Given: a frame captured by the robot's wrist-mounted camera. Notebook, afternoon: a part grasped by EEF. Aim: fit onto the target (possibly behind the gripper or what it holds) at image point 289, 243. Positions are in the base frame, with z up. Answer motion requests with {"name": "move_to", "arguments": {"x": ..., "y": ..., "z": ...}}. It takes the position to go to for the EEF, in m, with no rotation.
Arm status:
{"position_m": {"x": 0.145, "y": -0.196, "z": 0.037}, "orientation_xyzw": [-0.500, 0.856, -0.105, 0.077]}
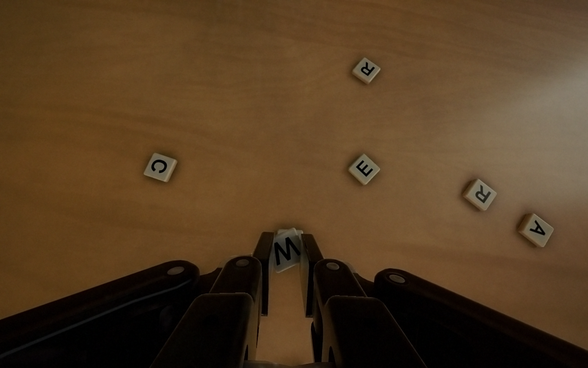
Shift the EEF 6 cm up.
{"name": "move_to", "arguments": {"x": 0.145, "y": -0.196, "z": 0.097}}
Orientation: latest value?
[-0.500, 0.856, -0.105, 0.077]
